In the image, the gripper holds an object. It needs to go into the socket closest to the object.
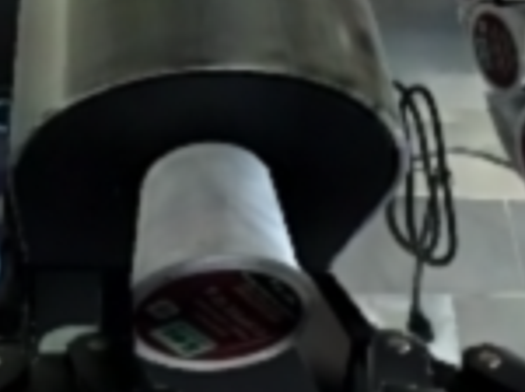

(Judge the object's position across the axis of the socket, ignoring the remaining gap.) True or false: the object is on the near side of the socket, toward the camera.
True
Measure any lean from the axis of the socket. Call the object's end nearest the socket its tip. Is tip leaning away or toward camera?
away
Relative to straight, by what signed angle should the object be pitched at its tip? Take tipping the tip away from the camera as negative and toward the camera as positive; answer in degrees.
+16°
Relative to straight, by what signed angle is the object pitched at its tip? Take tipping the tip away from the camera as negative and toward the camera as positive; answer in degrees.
-16°
